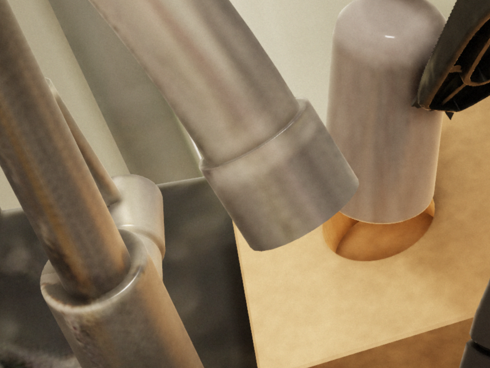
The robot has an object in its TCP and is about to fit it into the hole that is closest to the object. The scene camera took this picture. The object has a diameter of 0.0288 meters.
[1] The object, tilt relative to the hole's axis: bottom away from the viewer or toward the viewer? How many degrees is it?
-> Toward, 2 degrees
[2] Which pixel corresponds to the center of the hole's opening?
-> (378, 218)
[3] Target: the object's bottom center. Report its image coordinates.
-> (377, 192)
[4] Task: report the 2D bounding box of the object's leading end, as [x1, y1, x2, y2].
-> [321, 158, 433, 226]
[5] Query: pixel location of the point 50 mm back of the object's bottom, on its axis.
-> (392, 27)
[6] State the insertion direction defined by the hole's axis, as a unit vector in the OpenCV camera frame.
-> [0.28, 0.69, 0.67]
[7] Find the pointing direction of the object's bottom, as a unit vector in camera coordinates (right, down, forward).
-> [-0.05, 0.79, 0.62]
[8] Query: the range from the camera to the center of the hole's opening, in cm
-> 53.9 cm
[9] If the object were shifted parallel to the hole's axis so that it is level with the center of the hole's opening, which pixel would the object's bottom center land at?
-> (385, 214)
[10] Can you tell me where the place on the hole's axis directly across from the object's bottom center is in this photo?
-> (369, 195)
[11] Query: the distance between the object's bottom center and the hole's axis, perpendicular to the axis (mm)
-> 2.1 mm
